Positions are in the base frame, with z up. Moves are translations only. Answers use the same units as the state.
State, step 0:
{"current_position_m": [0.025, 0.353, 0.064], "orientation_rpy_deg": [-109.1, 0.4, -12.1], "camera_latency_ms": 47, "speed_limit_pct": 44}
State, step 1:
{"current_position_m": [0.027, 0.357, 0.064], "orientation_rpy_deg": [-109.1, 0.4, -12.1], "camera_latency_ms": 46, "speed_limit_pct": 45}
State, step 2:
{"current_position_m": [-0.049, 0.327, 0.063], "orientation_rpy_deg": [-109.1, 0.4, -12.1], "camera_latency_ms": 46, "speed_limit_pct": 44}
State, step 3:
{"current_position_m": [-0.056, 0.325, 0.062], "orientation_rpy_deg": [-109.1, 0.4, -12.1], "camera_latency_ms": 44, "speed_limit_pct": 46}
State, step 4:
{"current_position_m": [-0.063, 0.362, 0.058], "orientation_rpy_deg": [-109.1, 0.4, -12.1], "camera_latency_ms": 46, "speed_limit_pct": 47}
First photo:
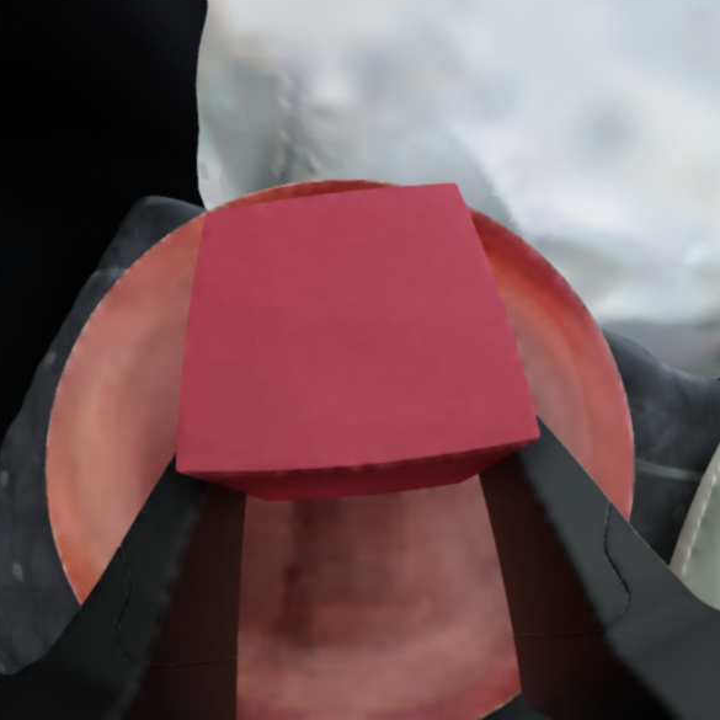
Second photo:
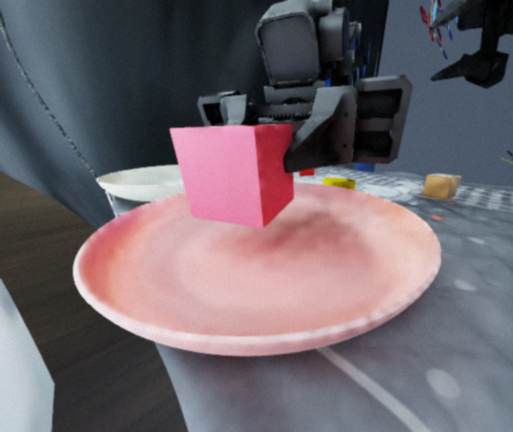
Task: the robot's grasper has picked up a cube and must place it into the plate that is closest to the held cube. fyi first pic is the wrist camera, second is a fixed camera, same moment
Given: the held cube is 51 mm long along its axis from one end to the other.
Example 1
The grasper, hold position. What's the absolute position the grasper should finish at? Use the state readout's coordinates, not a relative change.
[-0.063, 0.362, 0.058]
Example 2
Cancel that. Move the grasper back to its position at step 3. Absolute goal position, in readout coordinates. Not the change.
[-0.056, 0.325, 0.062]
